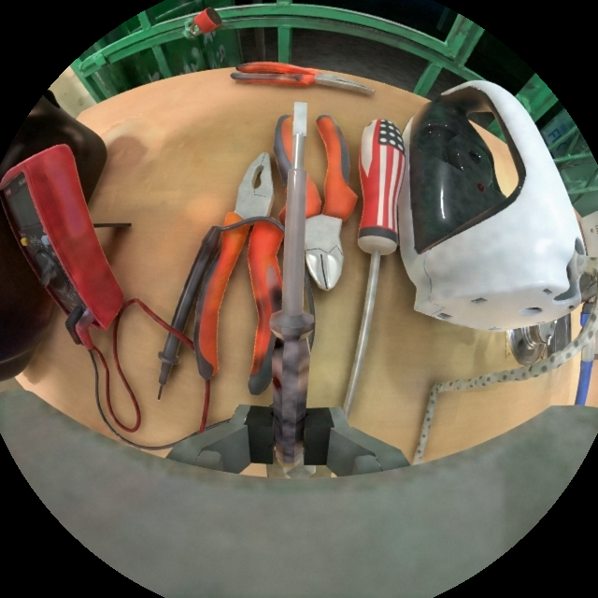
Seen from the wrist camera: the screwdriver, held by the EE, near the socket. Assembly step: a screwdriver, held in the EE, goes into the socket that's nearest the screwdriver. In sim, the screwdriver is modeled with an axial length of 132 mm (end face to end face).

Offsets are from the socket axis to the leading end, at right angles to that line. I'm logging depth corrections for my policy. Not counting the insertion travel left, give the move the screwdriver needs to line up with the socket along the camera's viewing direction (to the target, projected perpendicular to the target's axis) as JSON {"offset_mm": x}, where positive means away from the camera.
{"offset_mm": 3}
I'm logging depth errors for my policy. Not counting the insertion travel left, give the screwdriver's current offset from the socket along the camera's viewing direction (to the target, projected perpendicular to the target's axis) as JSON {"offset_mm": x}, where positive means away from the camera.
{"offset_mm": -3}
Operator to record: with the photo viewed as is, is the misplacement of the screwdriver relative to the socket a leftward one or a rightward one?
Leftward
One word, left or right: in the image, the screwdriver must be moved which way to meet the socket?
right
